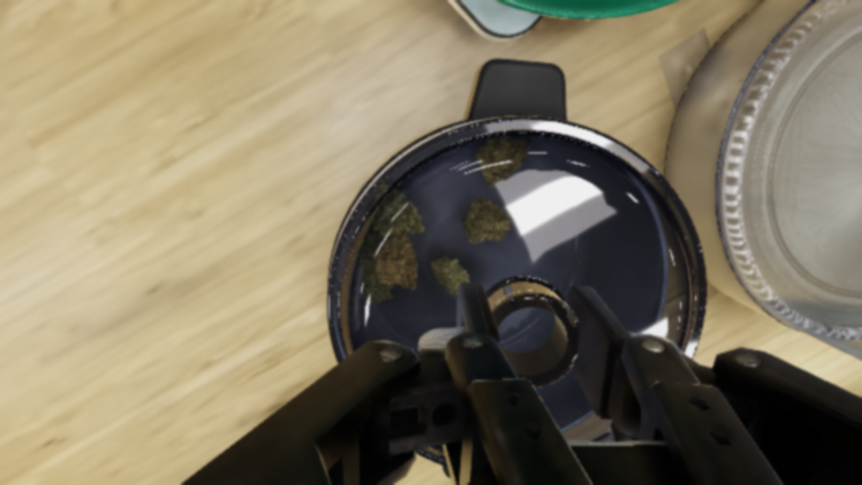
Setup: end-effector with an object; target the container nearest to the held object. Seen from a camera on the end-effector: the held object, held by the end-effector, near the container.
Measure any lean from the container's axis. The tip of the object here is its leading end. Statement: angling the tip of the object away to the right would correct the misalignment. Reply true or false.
false
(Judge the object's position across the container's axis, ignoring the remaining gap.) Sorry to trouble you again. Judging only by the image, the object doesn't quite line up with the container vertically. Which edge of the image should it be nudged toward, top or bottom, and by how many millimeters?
Bottom, 0.8 mm
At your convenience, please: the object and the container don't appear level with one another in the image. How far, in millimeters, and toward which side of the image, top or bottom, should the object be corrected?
Toward the bottom, 0.8 mm
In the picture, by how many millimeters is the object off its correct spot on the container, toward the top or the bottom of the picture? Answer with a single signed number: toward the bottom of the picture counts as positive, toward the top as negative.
-0.8 mm
